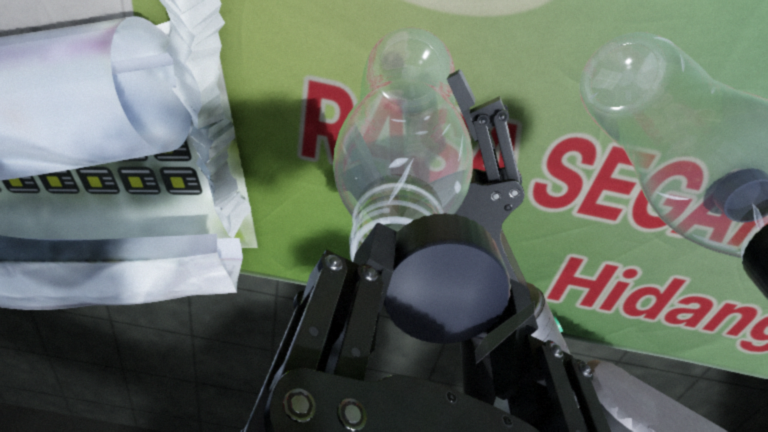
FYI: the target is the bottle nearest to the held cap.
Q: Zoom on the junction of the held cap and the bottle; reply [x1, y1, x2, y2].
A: [260, 20, 600, 360]
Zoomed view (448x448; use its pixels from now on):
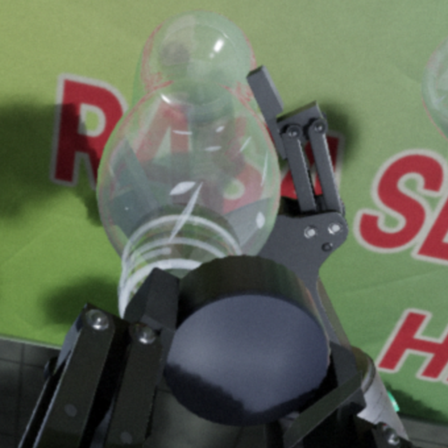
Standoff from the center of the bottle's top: 5.3 mm
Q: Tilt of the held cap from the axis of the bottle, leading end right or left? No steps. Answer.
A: Left
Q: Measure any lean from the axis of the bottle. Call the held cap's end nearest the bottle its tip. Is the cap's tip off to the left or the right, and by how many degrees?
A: The left, 4.5°
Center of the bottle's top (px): (178, 312)
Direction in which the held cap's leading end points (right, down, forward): [0.00, -0.45, 0.89]
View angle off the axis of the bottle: 40.7 degrees
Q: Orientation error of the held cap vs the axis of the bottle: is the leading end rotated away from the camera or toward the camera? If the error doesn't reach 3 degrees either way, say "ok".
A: Away
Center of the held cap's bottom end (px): (237, 323)
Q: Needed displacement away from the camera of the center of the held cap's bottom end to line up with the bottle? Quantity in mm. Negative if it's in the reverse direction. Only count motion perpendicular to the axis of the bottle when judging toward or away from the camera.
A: 1.5
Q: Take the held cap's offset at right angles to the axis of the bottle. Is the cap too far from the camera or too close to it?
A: Too close to the camera, by 1.5 mm.
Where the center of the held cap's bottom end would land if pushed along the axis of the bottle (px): (237, 310)
